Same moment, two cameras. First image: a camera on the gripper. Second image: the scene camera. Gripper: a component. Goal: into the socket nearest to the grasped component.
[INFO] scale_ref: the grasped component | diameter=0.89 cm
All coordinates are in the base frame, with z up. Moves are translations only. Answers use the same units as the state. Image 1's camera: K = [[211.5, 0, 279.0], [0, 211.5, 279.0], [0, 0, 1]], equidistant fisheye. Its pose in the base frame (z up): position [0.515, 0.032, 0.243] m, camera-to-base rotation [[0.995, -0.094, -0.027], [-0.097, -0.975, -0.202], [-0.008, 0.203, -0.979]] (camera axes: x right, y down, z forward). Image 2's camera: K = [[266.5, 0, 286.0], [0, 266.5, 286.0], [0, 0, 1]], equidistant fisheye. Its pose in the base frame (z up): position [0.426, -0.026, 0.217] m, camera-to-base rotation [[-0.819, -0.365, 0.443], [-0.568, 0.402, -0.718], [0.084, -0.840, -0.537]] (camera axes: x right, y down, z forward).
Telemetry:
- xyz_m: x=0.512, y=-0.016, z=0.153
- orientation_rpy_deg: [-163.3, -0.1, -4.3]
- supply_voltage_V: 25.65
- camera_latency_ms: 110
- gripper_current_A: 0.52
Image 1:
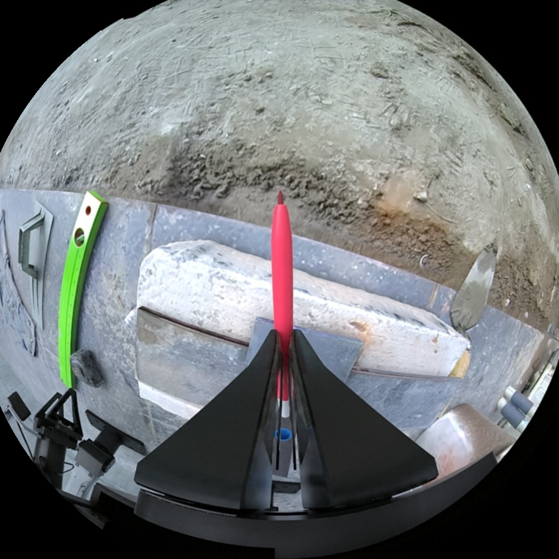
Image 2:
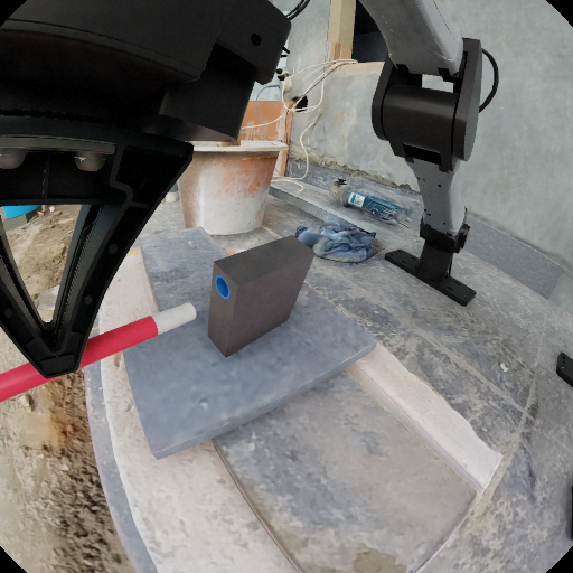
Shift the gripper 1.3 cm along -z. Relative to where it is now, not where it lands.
x=0.000, y=0.000, z=-0.013
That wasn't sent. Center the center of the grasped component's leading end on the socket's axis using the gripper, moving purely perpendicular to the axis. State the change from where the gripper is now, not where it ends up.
x=0.000, y=0.000, z=0.006
